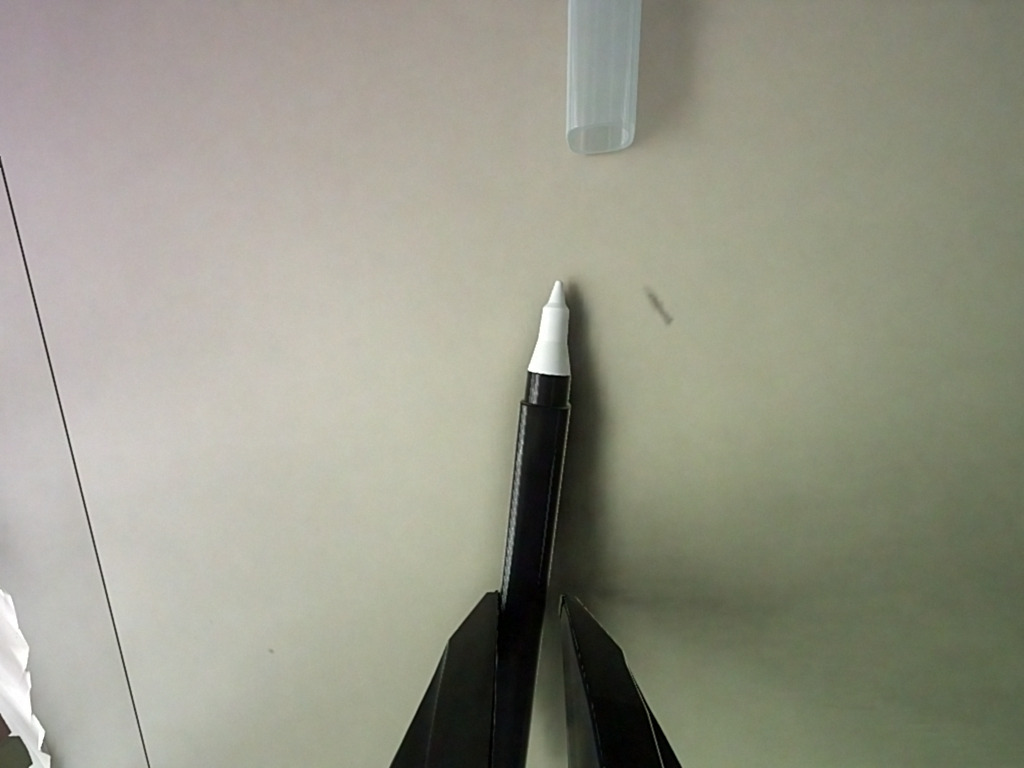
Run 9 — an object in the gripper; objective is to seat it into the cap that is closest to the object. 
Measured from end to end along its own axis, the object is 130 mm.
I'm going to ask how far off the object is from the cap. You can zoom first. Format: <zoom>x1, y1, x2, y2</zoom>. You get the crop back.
<zoom>300, 10, 760, 470</zoom>
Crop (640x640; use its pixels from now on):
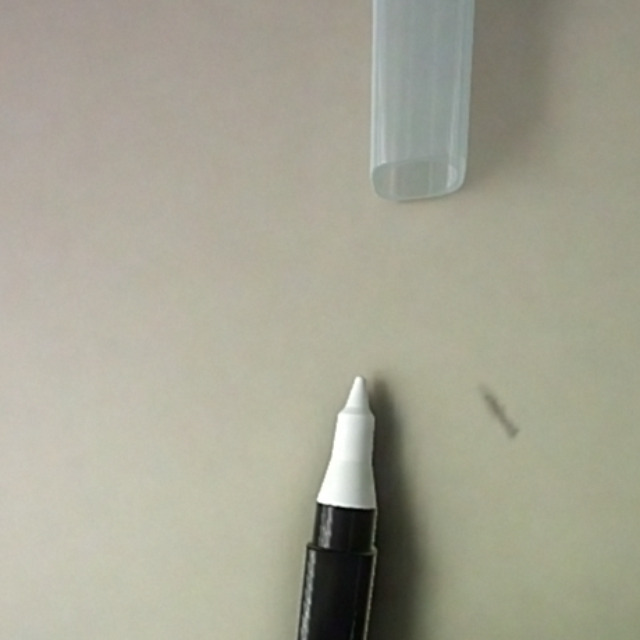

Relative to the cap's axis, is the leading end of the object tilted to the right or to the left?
Right

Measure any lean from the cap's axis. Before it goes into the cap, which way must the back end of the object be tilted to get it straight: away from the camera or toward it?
The back end must be tilted 5° away from the camera.

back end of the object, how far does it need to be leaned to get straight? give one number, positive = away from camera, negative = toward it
+5°

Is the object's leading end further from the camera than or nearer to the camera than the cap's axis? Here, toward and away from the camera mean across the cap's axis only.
Further

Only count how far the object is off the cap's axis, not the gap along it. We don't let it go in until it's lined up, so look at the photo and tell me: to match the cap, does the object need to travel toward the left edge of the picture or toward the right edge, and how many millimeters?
Toward the right edge, 6 mm

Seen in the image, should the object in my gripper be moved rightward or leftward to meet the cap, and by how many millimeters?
Rightward, 6 mm

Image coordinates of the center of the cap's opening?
(417, 180)

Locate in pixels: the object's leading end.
(361, 374)

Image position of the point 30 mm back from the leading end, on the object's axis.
(336, 591)

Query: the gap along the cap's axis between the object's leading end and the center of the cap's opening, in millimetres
21 mm

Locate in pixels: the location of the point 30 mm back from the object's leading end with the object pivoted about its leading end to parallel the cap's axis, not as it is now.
(358, 587)

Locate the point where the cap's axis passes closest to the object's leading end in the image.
(411, 371)

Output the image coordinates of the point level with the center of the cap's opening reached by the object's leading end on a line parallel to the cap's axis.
(363, 199)
